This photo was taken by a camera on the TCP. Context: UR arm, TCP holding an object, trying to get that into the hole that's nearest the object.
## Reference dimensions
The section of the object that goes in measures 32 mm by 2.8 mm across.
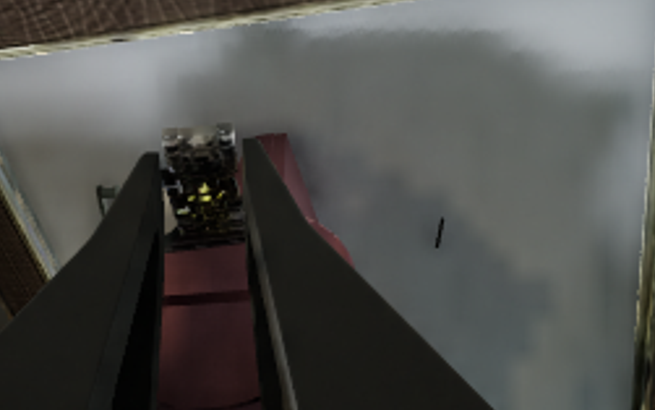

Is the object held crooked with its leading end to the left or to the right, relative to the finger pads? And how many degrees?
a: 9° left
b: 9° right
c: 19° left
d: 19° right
b
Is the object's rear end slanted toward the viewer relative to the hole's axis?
Yes
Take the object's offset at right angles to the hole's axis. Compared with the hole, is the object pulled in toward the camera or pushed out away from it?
Pushed out
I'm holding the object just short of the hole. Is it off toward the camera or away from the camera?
It's off away from the camera.
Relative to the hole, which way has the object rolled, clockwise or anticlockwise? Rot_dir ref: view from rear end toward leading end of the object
Anticlockwise
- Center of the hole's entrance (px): (227, 296)
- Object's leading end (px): (220, 242)
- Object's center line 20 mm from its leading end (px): (202, 189)
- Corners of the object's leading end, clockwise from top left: (152, 245), (290, 227), (292, 238), (152, 256)
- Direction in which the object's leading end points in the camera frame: [0.24, 0.66, 0.71]
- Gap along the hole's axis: 11.5 mm
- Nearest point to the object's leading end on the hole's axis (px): (210, 260)
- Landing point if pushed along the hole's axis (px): (236, 278)
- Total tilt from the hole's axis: 18°
